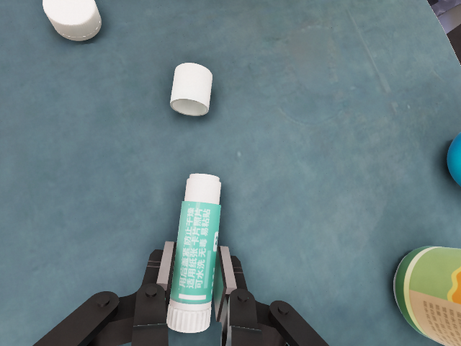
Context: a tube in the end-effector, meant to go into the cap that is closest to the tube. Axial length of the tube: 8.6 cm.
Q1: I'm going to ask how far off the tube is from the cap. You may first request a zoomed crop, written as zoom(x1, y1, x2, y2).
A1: zoom(70, 40, 330, 300)
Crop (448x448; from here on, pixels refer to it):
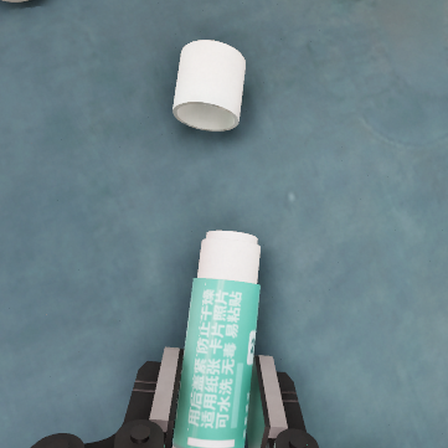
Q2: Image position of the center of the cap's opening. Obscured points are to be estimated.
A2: x=206, y=117
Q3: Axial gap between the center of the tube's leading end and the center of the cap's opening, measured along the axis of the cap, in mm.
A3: 43.9 mm
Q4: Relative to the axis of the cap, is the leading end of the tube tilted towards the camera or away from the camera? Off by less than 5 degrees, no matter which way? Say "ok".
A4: ok
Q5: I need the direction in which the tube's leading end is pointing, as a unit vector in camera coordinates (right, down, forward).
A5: [0.09, -0.98, 0.19]
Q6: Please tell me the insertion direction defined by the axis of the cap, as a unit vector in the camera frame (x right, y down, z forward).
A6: [0.09, -0.98, 0.20]
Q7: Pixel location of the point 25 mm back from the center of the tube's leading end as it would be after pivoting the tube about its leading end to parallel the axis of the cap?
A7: x=224, y=304
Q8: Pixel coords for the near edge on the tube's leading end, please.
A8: x=234, y=231
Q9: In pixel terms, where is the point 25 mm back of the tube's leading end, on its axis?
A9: x=224, y=304
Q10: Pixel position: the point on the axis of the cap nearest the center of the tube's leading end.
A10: x=191, y=230
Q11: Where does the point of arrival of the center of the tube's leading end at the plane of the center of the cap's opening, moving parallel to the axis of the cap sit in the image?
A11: x=245, y=124
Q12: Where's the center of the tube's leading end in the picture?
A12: x=232, y=235
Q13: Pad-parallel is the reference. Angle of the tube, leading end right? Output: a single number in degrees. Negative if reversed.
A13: 0
